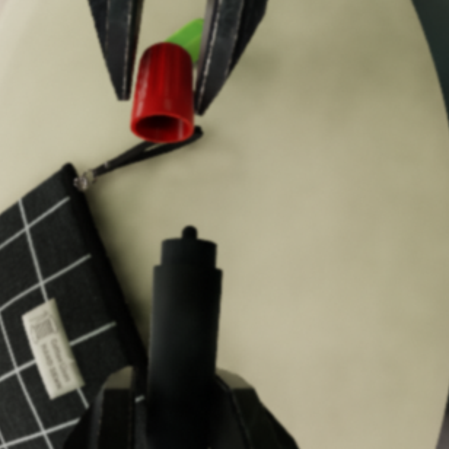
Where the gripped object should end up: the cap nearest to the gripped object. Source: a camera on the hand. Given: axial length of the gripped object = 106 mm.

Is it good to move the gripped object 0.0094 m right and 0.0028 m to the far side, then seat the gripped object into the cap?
Not yet. That move goes the wrong way. Move the gripped object 0.0094 m left and 0.0028 m to the far side. Then guide it straight in.
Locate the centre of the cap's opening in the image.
(162, 128)
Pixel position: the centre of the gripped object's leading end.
(190, 225)
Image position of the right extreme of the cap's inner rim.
(189, 130)
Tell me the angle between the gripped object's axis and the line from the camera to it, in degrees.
76 degrees
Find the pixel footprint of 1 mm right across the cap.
3.3
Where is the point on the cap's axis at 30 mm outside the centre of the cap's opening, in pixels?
(156, 218)
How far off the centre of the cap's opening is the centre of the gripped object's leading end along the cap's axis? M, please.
0.0324 m
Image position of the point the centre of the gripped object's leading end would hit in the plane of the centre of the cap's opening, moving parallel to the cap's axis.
(193, 125)
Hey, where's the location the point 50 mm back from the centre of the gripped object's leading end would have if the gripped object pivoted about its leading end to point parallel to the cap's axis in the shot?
(179, 406)
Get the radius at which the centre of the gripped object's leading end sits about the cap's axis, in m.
0.0098 m
